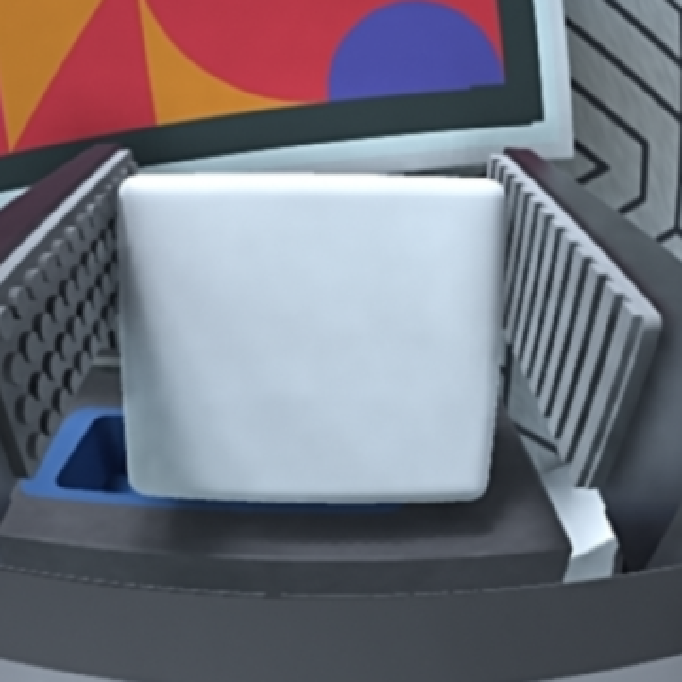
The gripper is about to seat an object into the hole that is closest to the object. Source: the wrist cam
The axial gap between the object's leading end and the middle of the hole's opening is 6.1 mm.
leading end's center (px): (308, 475)
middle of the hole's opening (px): (214, 455)
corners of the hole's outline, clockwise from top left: (97, 414), (362, 419), (369, 501), (49, 487)
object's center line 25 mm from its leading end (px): (310, 335)
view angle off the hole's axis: 57°
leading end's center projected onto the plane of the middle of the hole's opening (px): (308, 502)
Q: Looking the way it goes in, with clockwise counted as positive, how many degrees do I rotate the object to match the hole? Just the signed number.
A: +2
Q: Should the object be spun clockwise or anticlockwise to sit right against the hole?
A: clockwise
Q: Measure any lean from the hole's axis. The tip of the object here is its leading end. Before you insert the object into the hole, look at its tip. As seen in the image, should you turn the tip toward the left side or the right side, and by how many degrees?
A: The right side, 3 degrees
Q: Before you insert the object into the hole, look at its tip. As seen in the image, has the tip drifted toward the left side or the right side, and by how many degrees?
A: The left side, 3 degrees
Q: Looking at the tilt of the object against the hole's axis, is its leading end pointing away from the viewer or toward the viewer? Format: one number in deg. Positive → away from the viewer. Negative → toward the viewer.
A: -11
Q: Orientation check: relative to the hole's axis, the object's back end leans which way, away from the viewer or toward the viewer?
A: away
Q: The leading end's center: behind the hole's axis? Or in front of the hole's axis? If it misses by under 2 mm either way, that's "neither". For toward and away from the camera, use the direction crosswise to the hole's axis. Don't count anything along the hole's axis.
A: in front
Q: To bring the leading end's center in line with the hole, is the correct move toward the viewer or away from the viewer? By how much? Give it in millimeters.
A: 17.6 mm away
